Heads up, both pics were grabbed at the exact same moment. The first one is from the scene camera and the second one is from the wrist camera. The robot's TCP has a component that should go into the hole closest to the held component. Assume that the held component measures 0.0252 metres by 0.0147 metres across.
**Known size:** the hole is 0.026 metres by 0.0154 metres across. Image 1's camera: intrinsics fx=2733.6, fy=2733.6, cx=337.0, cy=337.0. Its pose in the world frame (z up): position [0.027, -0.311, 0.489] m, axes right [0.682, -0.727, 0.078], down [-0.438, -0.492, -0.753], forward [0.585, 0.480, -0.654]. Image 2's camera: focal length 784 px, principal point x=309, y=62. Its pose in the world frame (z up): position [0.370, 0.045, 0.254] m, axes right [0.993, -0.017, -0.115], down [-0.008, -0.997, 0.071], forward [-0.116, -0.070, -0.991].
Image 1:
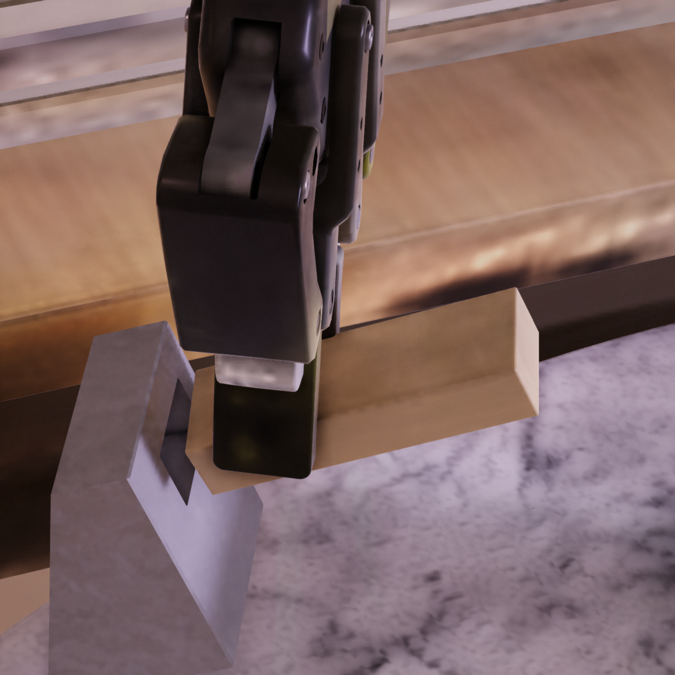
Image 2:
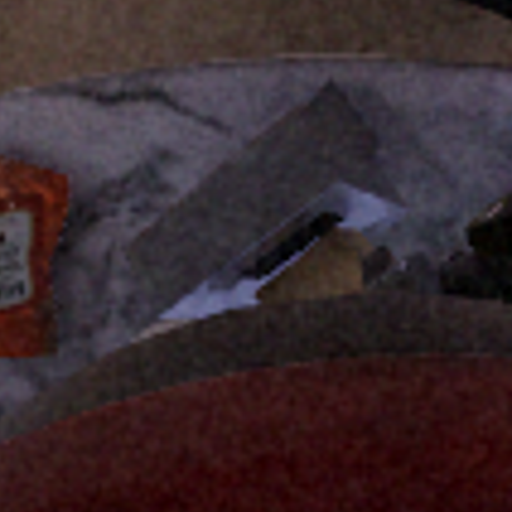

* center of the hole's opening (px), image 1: x=182, y=441
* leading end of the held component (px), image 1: x=203, y=432
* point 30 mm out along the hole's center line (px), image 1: x=309, y=414
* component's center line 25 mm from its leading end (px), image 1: x=308, y=406
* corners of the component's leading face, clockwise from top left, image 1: x=194, y=369, x=221, y=413, x=212, y=496, x=184, y=452
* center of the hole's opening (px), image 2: x=291, y=247
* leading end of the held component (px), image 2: x=307, y=260
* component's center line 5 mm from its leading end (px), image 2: x=318, y=279
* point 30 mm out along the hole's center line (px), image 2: x=360, y=365
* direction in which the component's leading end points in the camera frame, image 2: [-0.51, -0.72, 0.46]
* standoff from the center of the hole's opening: 5 mm
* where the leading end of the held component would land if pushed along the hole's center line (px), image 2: x=297, y=243
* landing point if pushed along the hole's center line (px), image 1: x=183, y=436

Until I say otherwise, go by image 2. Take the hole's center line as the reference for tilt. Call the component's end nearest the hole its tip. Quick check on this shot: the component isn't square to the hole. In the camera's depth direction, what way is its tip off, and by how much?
Away from the camera, 1.9°

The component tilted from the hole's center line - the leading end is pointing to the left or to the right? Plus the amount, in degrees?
1.0 degrees left

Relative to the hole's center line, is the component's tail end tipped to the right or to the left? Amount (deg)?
1.0 degrees right

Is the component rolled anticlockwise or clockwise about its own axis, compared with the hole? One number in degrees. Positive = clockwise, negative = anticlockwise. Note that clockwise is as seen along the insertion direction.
-4.7

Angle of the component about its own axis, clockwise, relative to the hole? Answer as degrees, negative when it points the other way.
-4.7

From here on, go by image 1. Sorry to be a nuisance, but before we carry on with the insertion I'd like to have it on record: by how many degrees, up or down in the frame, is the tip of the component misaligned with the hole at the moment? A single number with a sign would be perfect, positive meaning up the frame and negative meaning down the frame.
-2.1°

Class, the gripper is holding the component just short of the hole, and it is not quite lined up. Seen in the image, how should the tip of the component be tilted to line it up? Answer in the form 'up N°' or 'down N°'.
up 2.1°

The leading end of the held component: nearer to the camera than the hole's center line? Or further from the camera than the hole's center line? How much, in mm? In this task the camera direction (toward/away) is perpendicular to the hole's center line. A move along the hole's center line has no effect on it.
1 mm further

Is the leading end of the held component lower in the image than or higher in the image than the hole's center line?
higher

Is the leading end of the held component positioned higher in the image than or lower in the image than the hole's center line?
higher
